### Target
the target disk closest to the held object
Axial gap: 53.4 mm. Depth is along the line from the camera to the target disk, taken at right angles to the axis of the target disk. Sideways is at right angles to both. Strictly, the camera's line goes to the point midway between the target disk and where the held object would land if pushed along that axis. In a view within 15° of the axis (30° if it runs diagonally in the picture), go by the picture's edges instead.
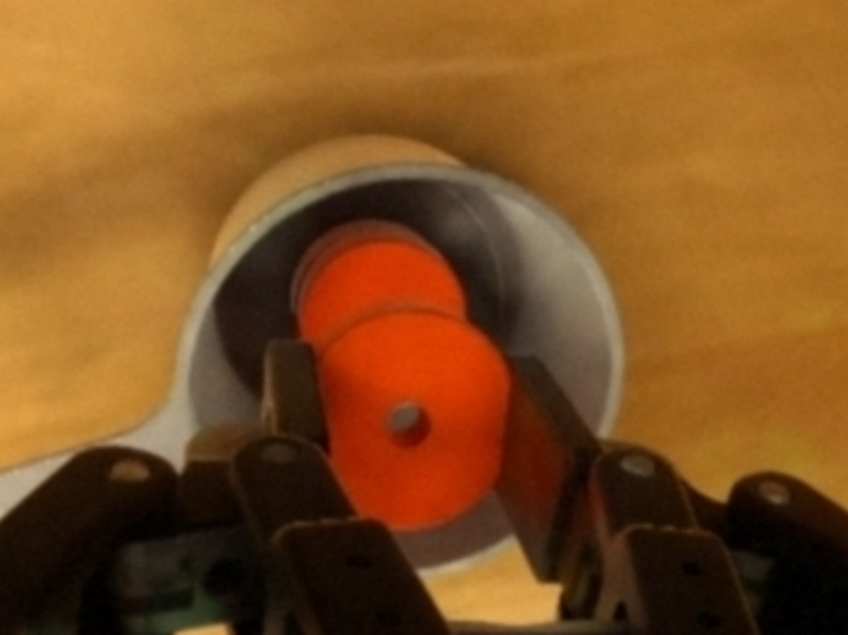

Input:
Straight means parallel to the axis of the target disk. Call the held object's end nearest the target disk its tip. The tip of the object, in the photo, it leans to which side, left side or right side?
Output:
left
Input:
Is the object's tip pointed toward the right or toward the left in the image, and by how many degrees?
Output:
Toward the left, 5°
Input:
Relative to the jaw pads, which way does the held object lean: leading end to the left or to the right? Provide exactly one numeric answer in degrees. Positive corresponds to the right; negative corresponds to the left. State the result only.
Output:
0
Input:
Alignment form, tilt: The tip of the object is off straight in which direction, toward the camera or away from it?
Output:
The tip is off straight by 10° away from the camera.
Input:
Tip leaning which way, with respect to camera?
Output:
Away from the camera.
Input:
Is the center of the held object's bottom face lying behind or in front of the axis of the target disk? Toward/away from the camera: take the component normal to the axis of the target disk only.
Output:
in front
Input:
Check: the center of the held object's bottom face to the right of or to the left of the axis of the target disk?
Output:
left
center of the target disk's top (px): (384, 322)
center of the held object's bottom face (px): (399, 407)
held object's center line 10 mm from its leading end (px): (410, 423)
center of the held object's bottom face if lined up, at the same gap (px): (429, 434)
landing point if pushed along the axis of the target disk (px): (359, 300)
